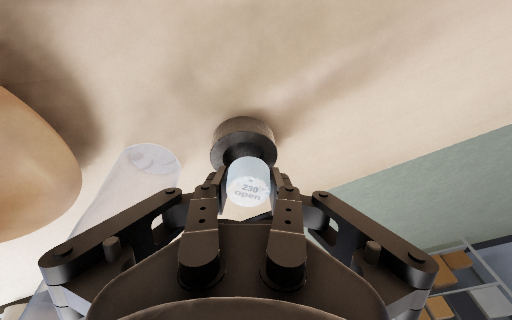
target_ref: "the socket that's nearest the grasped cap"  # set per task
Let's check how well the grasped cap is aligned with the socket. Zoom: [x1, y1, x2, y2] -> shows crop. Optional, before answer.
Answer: [220, 110, 320, 210]
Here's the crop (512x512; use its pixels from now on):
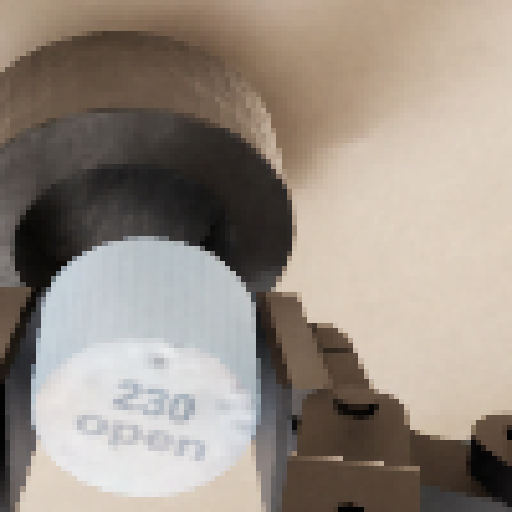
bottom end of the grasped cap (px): (148, 321)
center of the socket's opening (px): (124, 251)
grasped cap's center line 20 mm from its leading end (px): (144, 411)
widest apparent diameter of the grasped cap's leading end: 213 px
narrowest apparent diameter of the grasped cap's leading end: 163 px
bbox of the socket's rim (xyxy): [12, 164, 233, 326]
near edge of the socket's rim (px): (116, 164)
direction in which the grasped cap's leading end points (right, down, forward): [0.00, -0.59, 0.81]
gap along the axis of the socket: 11.9 mm
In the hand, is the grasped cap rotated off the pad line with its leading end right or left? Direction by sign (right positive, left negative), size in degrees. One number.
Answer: 0
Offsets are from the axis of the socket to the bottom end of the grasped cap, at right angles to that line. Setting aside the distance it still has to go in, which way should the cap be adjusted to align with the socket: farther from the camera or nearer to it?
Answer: Nearer
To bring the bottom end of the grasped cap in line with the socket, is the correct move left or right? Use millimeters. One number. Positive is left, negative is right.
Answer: 3.0
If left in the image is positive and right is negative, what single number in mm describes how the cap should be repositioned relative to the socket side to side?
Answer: +3.0 mm
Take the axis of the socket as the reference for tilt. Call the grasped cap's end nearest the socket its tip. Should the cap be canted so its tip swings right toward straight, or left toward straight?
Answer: Left
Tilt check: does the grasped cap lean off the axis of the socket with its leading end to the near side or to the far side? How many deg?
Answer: far side, 8°
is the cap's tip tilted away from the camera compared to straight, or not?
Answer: yes
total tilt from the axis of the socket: 9°
